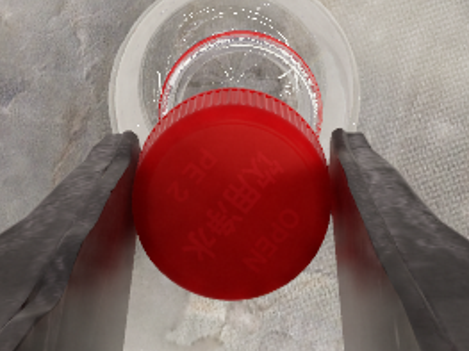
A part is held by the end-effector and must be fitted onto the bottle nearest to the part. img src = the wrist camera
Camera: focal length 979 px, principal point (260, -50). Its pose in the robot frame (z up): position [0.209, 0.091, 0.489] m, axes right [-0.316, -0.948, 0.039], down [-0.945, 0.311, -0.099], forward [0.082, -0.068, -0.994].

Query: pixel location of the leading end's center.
(232, 182)

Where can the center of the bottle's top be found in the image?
(241, 117)

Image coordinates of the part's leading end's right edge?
(328, 182)

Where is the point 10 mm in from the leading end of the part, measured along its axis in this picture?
(232, 203)

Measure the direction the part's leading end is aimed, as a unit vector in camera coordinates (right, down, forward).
[-0.03, -0.06, 1.00]

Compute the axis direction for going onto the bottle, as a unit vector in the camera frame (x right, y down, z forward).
[-0.04, 0.10, 0.99]

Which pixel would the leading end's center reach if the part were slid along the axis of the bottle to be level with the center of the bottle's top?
(231, 173)

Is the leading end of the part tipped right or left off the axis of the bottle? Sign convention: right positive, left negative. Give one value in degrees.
+1

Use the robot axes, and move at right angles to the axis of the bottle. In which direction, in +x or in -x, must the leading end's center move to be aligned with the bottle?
+x

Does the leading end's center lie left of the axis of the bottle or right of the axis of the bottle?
Left

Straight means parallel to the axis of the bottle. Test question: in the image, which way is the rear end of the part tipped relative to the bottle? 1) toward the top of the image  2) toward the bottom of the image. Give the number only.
2

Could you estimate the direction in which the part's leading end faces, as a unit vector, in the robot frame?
[0.14, -0.06, -0.99]

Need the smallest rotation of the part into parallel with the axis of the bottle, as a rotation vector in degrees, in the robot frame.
[3, 8, 0]

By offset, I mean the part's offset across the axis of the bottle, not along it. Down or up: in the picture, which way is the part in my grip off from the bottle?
down
